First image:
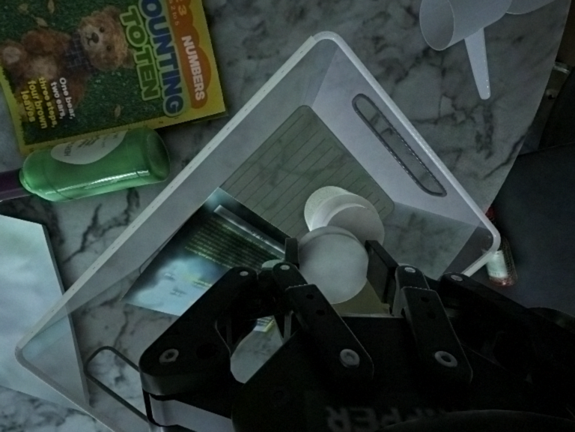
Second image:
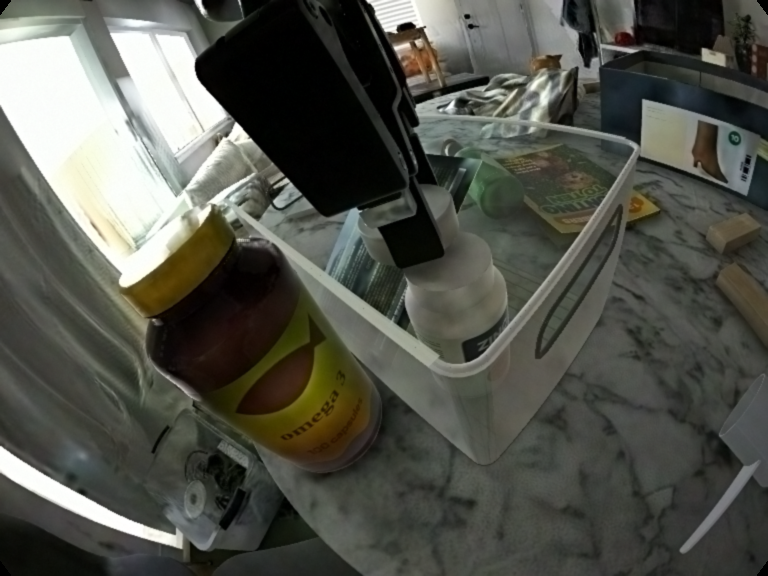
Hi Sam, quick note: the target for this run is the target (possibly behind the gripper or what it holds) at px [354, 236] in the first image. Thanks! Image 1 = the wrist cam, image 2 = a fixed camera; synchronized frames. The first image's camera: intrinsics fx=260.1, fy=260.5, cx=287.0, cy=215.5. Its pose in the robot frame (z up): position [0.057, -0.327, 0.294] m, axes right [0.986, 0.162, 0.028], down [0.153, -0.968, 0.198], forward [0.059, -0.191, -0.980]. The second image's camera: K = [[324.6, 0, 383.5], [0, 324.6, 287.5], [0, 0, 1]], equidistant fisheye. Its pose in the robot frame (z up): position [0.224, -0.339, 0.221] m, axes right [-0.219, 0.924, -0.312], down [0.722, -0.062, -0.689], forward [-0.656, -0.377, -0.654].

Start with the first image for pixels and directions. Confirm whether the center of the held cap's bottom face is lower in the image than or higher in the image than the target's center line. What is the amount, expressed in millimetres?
lower, 14.8 mm
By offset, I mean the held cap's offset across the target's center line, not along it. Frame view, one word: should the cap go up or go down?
up
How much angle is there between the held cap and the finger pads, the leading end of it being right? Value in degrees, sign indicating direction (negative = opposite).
0
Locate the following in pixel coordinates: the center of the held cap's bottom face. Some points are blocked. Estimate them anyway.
[327, 260]
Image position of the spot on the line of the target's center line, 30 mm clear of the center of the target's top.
[369, 251]
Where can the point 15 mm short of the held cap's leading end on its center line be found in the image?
[332, 269]
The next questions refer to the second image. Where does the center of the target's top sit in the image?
[446, 258]
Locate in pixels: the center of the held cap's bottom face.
[412, 234]
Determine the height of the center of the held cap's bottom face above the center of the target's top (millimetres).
4.3 mm
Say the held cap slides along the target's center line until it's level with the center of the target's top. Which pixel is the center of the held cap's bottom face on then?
[414, 240]
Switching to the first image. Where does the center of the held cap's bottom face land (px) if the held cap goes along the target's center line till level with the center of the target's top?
[326, 257]
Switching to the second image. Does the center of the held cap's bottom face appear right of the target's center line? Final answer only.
no
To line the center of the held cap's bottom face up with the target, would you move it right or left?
right
